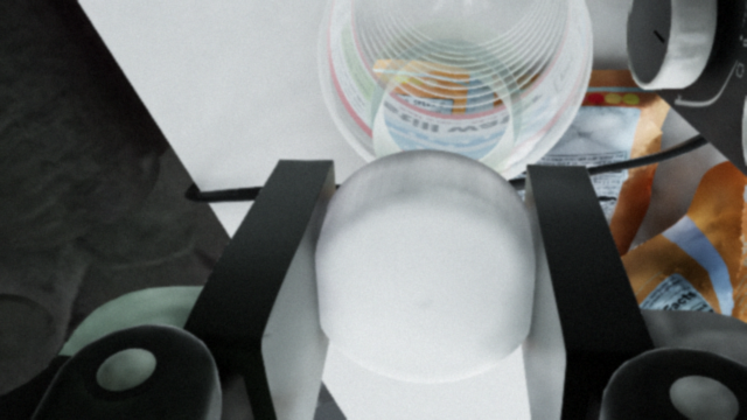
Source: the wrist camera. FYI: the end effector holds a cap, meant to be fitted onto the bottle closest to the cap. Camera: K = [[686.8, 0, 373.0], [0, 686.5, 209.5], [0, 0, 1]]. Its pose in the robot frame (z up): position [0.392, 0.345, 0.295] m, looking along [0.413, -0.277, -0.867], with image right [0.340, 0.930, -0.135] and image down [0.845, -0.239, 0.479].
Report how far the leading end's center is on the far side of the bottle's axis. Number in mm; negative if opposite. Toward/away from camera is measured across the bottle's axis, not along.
0.4

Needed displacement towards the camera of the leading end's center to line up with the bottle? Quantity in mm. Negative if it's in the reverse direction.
0.4

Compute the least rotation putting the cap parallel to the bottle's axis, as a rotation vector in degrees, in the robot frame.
[2, -1, 0]

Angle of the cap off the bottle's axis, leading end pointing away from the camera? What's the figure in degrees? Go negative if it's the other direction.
0

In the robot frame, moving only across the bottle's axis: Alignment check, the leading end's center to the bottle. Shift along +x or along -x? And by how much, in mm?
-x, 0.2 mm

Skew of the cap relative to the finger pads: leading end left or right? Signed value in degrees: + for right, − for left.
0

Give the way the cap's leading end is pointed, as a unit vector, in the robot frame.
[-0.02, -0.03, -1.00]
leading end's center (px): (426, 247)
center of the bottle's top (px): (445, 116)
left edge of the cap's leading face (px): (320, 235)
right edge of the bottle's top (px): (522, 125)
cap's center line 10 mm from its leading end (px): (423, 294)

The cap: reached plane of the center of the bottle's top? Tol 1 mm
no
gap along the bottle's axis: 45.4 mm
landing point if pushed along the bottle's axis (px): (443, 117)
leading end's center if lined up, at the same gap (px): (429, 245)
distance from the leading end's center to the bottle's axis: 0.5 mm
